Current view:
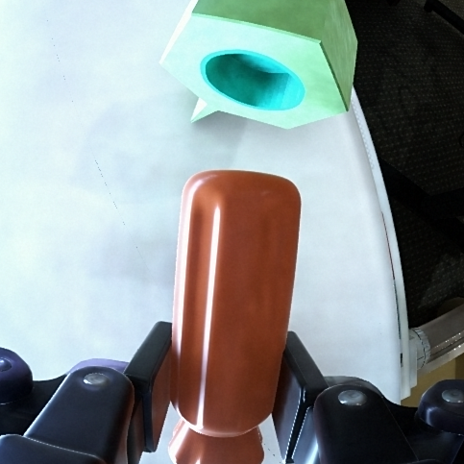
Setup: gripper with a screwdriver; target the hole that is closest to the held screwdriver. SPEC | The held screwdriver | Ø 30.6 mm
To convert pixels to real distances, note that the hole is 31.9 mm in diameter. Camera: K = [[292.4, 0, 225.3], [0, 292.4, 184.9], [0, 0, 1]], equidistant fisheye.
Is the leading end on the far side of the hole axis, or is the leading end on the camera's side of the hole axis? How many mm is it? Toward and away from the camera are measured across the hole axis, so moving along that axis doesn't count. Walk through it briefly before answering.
Leading end at (243, 177), hole at (251, 83)
Gap along the axis ≈ 32.2 mm
Pushed straight in, it lands at (273, 74)
Its miss has a component of 15.4 px towards the camera
Scale that way ≈ 1.65 px/mm
Offset = 15.4 / 1.65 = 9.3 mm
Answer: 9.3 mm to the camera's side
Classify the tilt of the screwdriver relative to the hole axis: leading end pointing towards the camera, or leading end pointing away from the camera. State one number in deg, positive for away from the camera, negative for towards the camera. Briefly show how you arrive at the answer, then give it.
If it were straight, the screwdriver would be seen about 78° from end-on
It's seen about 81° from end-on
Its back end leans 81 - 78 = 3° away from the camera, so its leading end points towards the camera
Answer: -3
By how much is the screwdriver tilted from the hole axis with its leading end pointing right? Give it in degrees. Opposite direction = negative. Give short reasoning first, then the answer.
Leading end at (243, 177)
50 mm back along its center line: (226, 360)
If it were straight, that would be at (186, 356)
The difference has a component of 39.8 px right
At about 3.73 px/mm, that's 39.8 / 3.73 = 10.7 mm
Its back end leans asin(10.7 / 50) = 12° that way, so its leading end points left
Answer: -12
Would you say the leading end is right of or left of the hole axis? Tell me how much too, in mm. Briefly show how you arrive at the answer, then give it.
Leading end at (243, 177), hole at (251, 83)
Gap along the axis ≈ 32.2 mm
Pushed straight in, it lands at (273, 74)
Its miss has a component of 18.9 px right
Scale that way ≈ 3.26 px/mm
Offset = 18.9 / 3.26 = 5.8 mm
Answer: 5.8 mm right
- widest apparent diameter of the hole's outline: 99 px
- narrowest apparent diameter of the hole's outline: 49 px
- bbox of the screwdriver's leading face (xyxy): [191, 167, 296, 185]
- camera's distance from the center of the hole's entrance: 9.6 cm
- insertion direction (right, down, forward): [0.30, -0.94, 0.16]
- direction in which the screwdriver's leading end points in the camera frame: [0.09, -0.99, 0.12]
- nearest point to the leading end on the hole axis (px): (221, 177)
